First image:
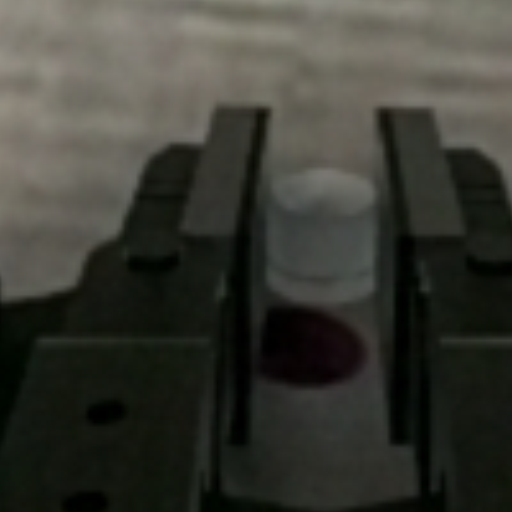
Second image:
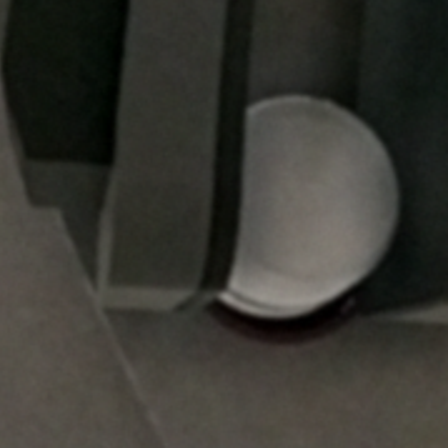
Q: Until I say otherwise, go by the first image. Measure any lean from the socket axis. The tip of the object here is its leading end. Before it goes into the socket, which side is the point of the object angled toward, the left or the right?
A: It's angled toward the right.
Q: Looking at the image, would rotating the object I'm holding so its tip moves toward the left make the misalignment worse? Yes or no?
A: No
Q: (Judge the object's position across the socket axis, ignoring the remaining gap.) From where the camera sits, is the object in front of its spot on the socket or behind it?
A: behind
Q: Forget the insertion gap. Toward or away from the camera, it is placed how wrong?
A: Too far away from the camera
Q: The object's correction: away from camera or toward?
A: Toward the camera.
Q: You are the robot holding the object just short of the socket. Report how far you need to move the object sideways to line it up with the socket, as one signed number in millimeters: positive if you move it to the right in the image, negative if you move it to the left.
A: -1.6 mm
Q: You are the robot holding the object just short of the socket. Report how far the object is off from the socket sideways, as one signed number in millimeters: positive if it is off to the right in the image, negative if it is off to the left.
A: +1.6 mm
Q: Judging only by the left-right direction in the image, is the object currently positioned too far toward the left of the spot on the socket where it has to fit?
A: No
